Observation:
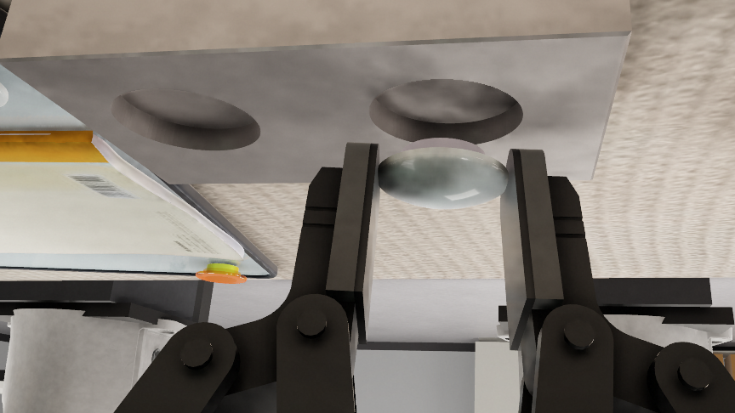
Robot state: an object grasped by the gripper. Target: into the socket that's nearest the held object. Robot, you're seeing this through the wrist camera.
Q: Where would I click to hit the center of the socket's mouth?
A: (445, 116)
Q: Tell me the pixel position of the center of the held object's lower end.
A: (442, 157)
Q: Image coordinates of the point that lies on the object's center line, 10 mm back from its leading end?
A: (441, 198)
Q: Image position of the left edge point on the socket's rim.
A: (369, 114)
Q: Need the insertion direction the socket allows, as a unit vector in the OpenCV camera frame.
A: [0.05, -0.93, 0.36]
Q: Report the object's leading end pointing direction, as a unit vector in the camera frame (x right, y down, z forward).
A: [0.05, -0.91, 0.41]
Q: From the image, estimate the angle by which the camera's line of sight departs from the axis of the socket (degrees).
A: 64°
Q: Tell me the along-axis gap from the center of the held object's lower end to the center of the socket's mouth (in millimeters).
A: 9.8 mm
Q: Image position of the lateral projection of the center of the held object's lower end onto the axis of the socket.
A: (444, 155)
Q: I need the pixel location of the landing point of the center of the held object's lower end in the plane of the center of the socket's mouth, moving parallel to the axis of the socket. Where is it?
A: (444, 117)
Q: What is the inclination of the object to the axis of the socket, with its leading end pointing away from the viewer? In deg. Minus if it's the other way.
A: 3
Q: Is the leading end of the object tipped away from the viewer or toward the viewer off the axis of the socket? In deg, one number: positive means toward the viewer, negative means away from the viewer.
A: -3
